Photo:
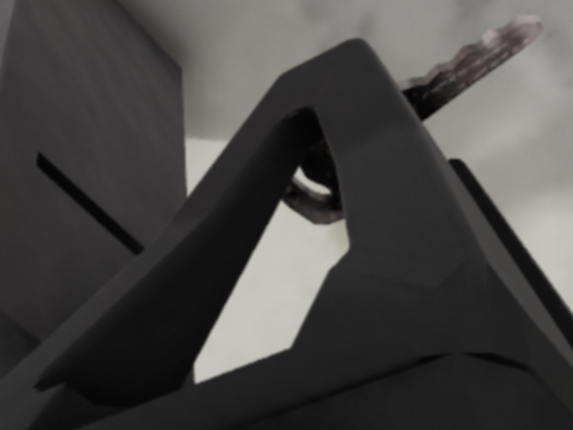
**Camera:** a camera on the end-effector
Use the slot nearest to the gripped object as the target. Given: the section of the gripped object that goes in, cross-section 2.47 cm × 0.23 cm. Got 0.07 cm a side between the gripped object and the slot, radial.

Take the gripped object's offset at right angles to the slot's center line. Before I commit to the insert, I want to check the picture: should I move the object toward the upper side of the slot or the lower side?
Move it toward the upper side in the picture.

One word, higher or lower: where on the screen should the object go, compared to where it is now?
higher

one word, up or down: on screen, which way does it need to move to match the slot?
up
